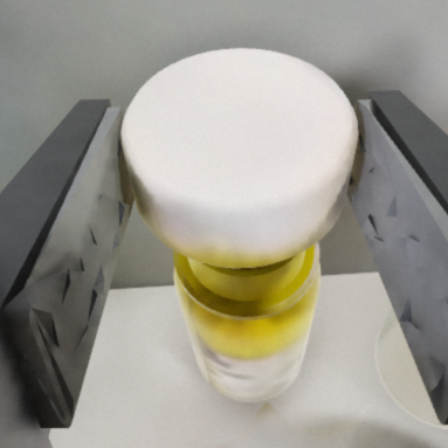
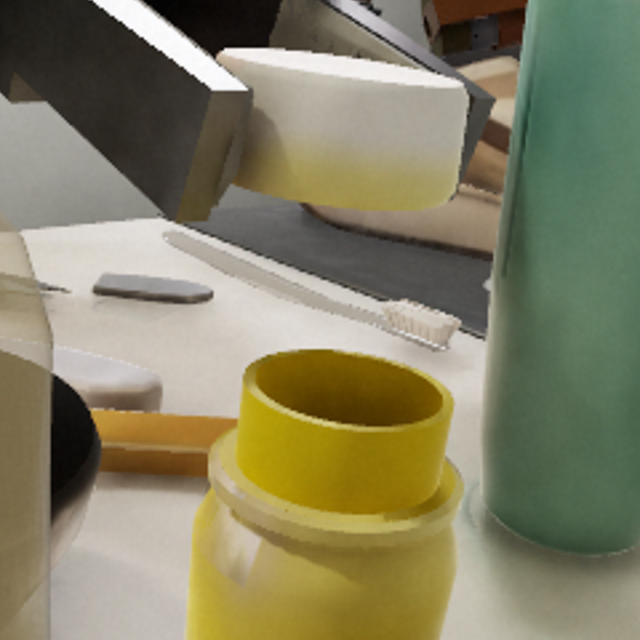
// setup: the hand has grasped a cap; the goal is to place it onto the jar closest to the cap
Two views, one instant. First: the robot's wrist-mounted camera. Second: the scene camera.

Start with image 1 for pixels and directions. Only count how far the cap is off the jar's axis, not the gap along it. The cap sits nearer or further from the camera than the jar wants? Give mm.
Nearer, 9.3 mm.
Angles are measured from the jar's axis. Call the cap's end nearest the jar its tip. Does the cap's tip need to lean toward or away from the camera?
It needs to lean away from the camera.
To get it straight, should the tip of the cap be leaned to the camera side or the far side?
Lean it 2° to the far side.
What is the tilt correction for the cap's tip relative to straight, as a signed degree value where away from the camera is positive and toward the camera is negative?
+2°
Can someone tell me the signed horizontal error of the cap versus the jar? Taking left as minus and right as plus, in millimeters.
-0.6 mm
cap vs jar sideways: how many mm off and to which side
0.6 mm, left
